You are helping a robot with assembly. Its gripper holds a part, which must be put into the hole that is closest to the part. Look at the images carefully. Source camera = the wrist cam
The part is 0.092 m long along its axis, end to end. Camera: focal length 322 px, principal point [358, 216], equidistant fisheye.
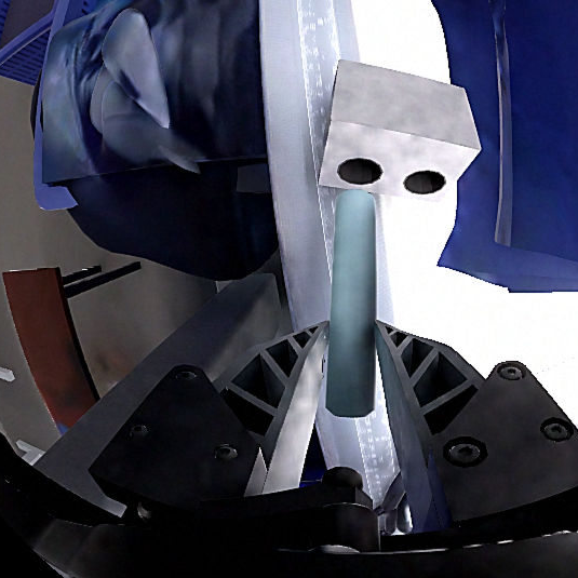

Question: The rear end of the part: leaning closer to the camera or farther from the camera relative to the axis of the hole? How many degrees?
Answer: 0°
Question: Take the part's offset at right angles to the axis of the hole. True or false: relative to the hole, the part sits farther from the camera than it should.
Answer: True
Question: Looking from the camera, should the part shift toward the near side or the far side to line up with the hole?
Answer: Near side
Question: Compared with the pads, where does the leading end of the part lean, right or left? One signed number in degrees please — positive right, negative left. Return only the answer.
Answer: 2
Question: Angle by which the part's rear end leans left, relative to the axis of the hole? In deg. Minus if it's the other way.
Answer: -1
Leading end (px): [355, 195]
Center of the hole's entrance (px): [359, 172]
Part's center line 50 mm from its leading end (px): [352, 305]
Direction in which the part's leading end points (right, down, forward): [0.02, -0.87, 0.50]
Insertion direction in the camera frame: [0.03, -0.87, 0.49]
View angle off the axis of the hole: 53°
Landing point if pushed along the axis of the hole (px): [356, 174]
